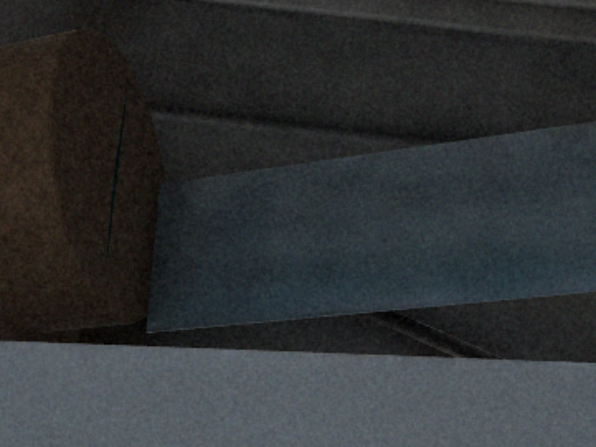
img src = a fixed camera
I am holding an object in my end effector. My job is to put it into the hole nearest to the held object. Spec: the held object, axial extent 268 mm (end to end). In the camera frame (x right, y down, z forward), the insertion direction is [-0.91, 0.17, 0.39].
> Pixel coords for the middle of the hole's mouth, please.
(116, 173)

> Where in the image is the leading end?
(153, 254)

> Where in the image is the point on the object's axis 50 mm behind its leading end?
(328, 234)

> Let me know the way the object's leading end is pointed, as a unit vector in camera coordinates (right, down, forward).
[-0.91, 0.16, 0.37]

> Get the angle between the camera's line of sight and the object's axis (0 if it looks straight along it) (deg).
71°

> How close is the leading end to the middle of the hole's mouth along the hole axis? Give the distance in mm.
0 mm

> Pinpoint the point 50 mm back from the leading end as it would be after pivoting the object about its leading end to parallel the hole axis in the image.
(327, 231)

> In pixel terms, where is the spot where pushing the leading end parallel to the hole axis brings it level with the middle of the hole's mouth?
(152, 255)

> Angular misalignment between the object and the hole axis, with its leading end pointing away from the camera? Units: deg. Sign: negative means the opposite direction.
-1

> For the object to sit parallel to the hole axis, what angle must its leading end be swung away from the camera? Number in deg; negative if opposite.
+1

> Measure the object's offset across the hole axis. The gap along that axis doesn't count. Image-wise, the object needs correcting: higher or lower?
Higher

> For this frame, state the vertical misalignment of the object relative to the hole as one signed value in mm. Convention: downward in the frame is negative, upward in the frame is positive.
-24 mm

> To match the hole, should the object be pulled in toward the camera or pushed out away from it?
Pulled in
